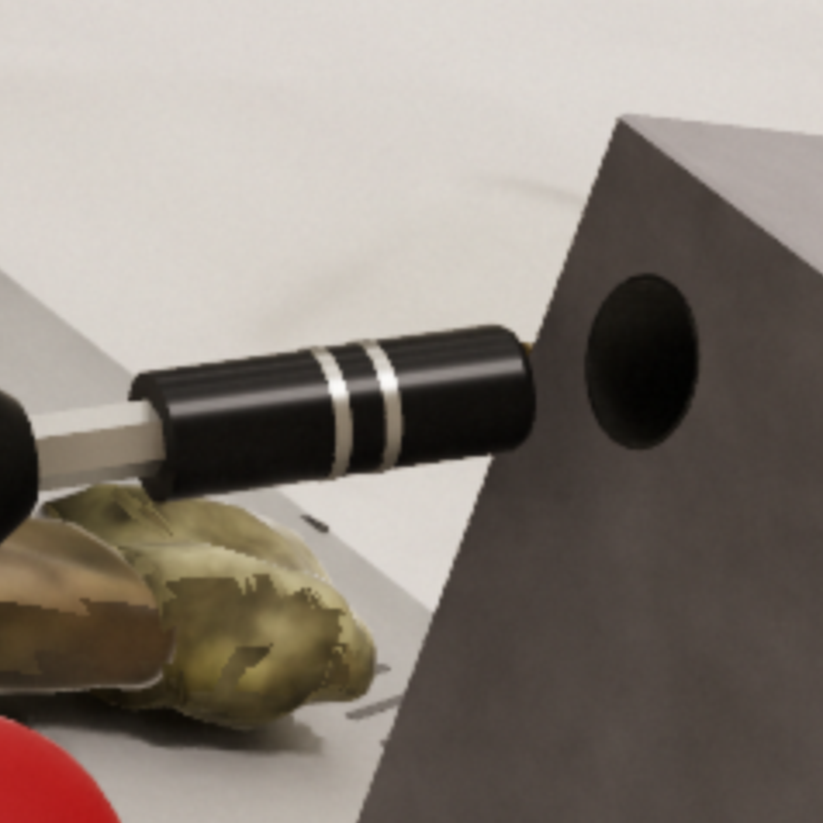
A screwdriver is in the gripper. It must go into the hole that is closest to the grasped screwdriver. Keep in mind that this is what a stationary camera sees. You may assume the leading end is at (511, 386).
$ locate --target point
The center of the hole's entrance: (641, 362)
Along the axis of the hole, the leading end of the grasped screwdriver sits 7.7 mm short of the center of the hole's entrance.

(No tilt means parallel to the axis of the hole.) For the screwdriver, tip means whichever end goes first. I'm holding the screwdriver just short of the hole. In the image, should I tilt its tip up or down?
Down
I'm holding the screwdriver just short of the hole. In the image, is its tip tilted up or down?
Up
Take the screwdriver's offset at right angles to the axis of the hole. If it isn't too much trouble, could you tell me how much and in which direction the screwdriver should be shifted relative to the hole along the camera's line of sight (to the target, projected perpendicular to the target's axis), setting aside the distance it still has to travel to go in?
1 mm toward the camera
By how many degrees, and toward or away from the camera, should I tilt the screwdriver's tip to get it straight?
16 degrees, away from the camera.
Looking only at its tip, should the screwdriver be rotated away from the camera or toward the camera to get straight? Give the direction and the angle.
Away from the camera, 16°
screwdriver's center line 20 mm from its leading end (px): (142, 439)
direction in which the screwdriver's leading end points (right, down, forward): [0.89, -0.13, 0.43]
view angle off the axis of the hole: 50°
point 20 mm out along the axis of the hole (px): (334, 336)
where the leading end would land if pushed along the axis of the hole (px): (627, 395)
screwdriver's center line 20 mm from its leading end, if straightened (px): (194, 362)
